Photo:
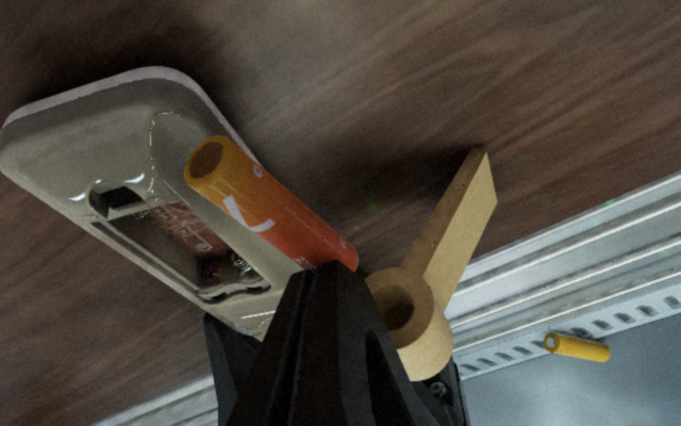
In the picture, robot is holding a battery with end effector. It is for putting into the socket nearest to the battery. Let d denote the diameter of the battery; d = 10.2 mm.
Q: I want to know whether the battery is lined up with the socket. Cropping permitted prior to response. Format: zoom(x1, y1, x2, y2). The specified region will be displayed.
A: zoom(230, 150, 460, 380)
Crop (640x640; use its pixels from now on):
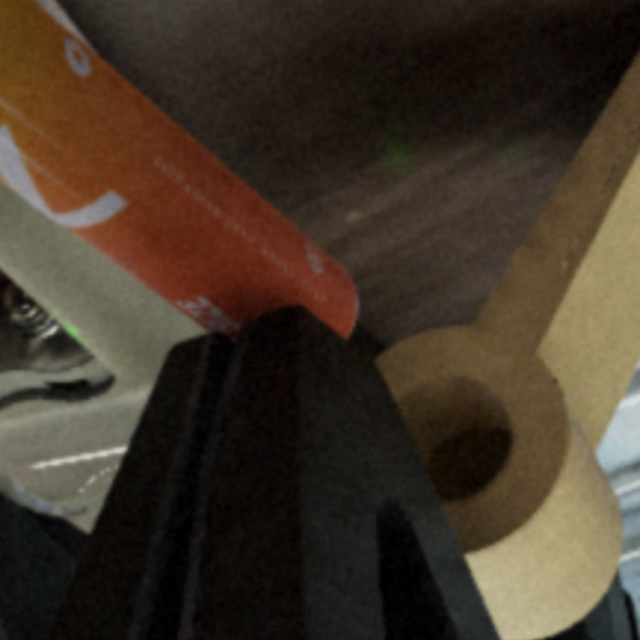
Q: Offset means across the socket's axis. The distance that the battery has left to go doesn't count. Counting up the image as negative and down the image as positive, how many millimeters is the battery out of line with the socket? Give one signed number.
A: +1 mm
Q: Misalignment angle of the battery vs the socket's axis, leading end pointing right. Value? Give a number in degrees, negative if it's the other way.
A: 12
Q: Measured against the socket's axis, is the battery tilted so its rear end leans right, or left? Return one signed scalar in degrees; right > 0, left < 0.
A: -12
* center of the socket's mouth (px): (446, 437)
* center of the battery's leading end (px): (312, 326)
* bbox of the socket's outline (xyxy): [382, 375, 512, 502]
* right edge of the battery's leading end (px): (366, 311)
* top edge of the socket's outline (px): (443, 376)
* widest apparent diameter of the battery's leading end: 125 px
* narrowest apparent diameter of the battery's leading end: 94 px
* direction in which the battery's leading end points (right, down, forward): [0.51, 0.47, 0.72]
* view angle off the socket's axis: 26 degrees
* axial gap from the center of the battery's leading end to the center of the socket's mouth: 27 mm
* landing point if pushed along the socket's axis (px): (408, 448)
